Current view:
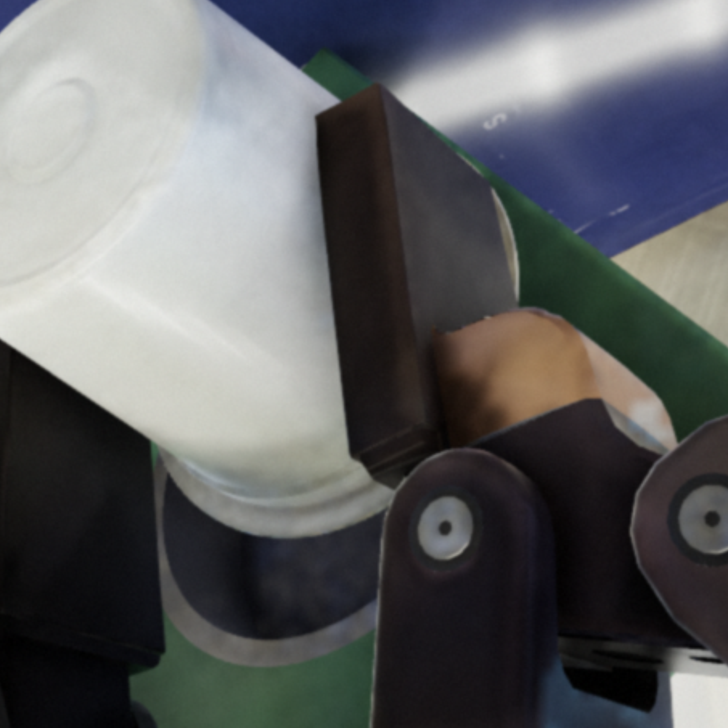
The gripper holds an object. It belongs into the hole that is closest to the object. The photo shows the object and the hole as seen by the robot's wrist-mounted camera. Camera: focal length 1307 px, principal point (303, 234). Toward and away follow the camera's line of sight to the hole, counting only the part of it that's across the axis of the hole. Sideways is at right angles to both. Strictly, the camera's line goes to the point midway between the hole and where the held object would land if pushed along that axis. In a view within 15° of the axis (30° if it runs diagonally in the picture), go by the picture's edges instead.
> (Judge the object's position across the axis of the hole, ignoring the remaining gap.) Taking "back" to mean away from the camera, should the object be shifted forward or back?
back
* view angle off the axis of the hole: 49°
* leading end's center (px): (320, 323)
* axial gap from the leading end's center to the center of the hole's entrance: 13 mm
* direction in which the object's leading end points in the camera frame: [0.56, 0.45, 0.70]
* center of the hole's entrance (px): (315, 435)
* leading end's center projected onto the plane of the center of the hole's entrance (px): (388, 377)
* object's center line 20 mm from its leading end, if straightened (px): (205, 230)
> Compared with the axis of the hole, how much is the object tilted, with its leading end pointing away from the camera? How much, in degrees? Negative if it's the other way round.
+9
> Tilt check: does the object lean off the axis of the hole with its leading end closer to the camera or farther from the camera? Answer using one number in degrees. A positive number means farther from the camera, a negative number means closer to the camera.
+9
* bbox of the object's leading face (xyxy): [151, 133, 519, 538]
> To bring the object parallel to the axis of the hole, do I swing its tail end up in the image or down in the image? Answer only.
up
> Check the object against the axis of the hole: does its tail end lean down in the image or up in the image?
down
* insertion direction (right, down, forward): [0.62, 0.54, 0.57]
